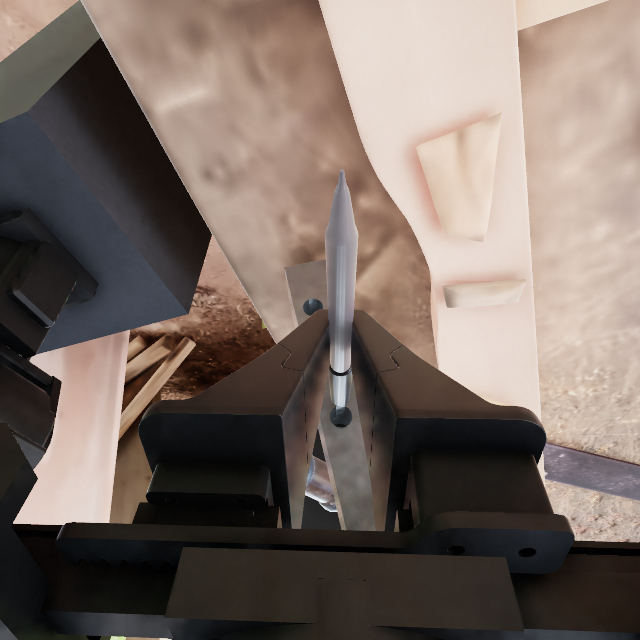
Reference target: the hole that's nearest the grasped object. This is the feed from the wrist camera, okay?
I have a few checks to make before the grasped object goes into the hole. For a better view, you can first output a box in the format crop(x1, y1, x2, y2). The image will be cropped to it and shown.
crop(290, 350, 390, 450)
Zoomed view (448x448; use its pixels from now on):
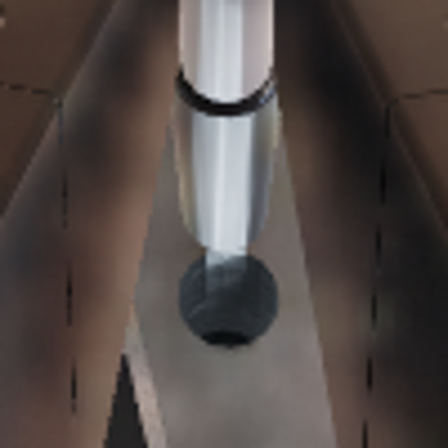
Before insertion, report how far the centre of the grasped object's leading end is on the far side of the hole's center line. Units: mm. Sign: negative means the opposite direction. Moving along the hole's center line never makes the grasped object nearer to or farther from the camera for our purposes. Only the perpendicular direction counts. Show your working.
Leading end at x=225, y=215, hole at x=228, y=297
Gap along the axis ≈ 8.3 mm
Pushed straight in, it lands at x=223, y=243
Its miss has a component of 53.8 px further from the camera
Scale that way ≈ 9.4 px/mm
Offset = 53.8 / 9.4 = 5.7 mm
Final answer: 5.7
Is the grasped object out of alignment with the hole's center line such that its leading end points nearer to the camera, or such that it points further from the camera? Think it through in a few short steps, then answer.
If it were straight, the grasped object would be seen about 20° from end-on
It's seen about 17° from end-on
Its rear end leans 20 - 17 = 3° nearer to the camera, so its leading end points further from the camera
Final answer: further
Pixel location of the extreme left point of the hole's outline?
x=177, y=294
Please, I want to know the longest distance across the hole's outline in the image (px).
103 px
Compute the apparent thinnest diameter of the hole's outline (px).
97 px
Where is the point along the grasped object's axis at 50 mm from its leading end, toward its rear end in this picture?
x=226, y=29
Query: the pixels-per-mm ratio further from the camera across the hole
9.5
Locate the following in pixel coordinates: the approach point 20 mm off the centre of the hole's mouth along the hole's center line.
x=232, y=230
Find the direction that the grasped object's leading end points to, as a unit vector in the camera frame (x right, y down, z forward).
[0.03, 0.44, 0.90]
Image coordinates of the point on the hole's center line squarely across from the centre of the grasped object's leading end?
x=229, y=271
